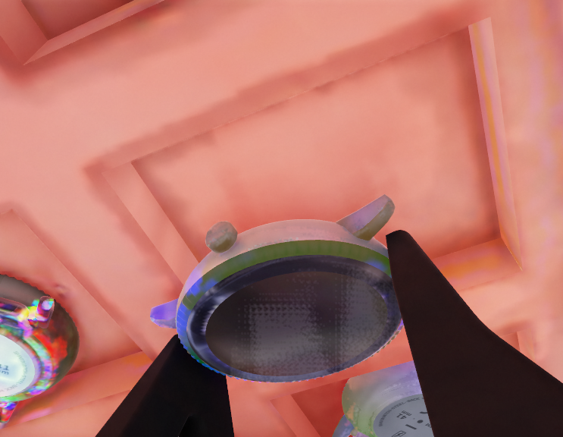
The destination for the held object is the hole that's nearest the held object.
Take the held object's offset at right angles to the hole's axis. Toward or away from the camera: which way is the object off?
Away from the camera

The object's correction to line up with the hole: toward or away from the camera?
Toward

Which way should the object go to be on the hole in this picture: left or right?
right

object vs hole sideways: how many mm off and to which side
9.8 mm, left

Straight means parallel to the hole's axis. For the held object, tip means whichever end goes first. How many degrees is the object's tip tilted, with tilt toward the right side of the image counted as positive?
-3°

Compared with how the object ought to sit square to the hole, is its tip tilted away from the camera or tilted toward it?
Toward it

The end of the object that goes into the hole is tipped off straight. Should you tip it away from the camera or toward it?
away
